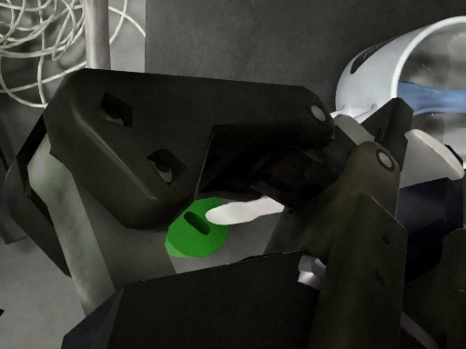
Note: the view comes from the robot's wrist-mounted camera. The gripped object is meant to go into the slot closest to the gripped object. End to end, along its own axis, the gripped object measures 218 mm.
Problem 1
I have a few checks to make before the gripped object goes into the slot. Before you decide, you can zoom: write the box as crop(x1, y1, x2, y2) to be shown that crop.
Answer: crop(150, 170, 250, 270)
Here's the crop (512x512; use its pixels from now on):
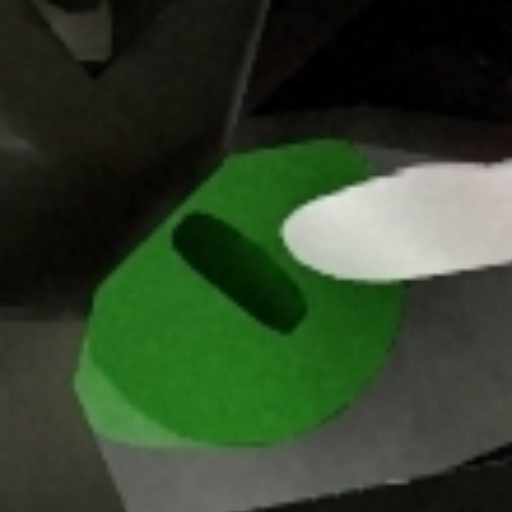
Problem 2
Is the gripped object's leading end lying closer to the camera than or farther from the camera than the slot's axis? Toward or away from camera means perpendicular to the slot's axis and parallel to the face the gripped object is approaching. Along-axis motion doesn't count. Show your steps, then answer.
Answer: Leading end at (301, 253), slot at (242, 270)
Gap along the axis ≈ 2.2 mm
Pushed straight in, it lands at (297, 255)
Its miss has a component of 57.1 px farther from the camera
Scale that way ≈ 7.58 px/mm
Offset = 57.1 / 7.58 = 7.5 mm
So: farther
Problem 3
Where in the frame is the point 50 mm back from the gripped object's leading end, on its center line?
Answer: (424, 218)
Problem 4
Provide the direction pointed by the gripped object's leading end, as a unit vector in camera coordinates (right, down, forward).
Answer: [-0.31, 0.16, 0.94]
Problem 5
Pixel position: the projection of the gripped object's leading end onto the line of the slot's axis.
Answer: (246, 268)
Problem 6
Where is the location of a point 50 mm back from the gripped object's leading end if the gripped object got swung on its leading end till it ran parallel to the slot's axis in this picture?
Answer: (422, 221)
